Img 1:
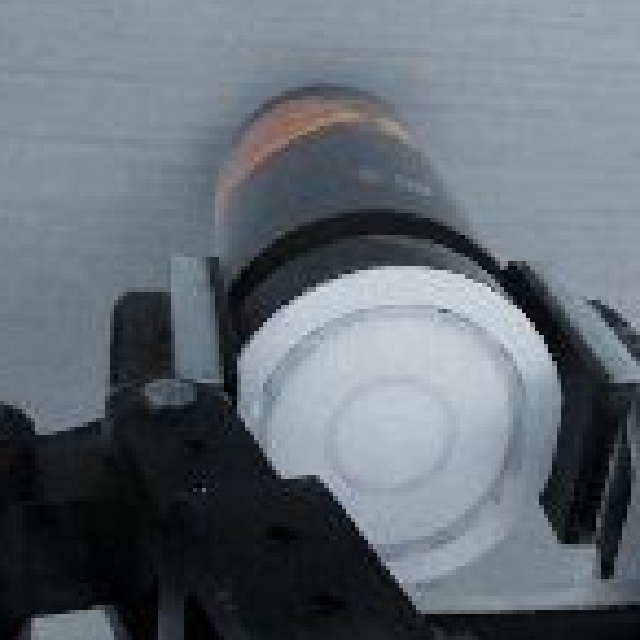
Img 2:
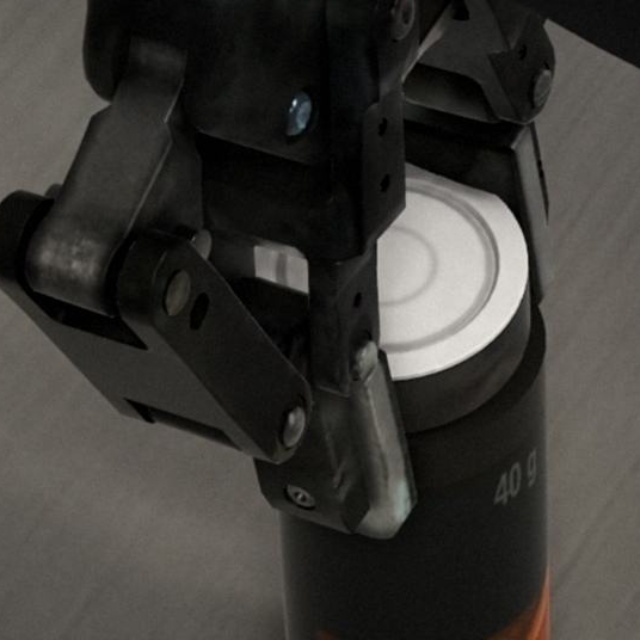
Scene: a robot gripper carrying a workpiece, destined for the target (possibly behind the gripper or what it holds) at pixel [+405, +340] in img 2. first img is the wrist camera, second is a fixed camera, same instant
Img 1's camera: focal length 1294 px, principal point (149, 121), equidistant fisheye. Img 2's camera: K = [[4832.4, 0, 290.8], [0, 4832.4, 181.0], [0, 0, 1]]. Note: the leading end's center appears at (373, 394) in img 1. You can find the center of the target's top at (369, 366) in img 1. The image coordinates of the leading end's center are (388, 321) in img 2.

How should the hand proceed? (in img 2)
Swing the workpiece's tail end 4° farther from the camera, pivoting on its leading end. Shift the workpiece 2.2 mm right and 0.8 mm closer to the camera. Then push it straight on.
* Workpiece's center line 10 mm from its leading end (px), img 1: (387, 428)
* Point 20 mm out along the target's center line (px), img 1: (385, 437)
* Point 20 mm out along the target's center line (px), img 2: (400, 243)
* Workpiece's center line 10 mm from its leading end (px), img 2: (385, 277)
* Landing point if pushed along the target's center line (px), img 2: (389, 336)
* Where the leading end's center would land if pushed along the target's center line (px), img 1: (370, 384)
